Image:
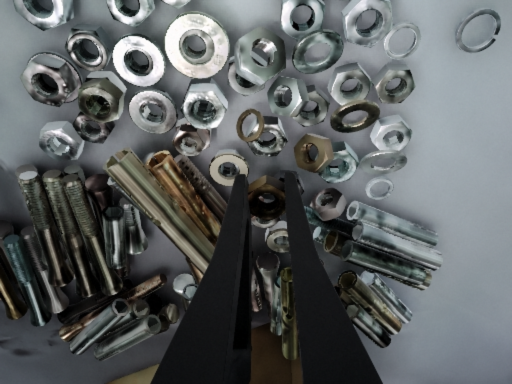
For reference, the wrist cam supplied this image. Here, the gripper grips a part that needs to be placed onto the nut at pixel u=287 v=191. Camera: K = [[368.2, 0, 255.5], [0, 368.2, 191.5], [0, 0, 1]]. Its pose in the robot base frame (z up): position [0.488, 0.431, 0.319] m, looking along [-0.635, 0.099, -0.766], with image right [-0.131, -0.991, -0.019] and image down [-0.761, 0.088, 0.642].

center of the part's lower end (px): (267, 193)
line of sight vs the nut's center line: 40.0°
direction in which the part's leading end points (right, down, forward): [0.03, -0.52, 0.85]
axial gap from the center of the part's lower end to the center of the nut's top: 8.7 mm
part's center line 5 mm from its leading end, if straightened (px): (267, 201)
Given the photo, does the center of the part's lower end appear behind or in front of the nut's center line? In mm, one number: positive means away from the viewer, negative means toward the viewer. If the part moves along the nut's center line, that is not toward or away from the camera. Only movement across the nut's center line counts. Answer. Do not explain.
-6.6
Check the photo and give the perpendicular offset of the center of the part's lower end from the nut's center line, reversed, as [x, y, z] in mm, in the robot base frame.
[-7.0, -7.5, 0.0]
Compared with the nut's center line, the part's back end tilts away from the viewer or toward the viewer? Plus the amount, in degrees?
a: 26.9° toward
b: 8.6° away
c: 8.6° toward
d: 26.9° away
c
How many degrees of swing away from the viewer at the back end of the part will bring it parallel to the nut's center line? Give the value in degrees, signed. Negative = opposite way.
8.6
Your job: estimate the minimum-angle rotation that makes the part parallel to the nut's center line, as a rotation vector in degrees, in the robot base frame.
[0, -9, 0]
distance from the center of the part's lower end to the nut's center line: 10.3 mm
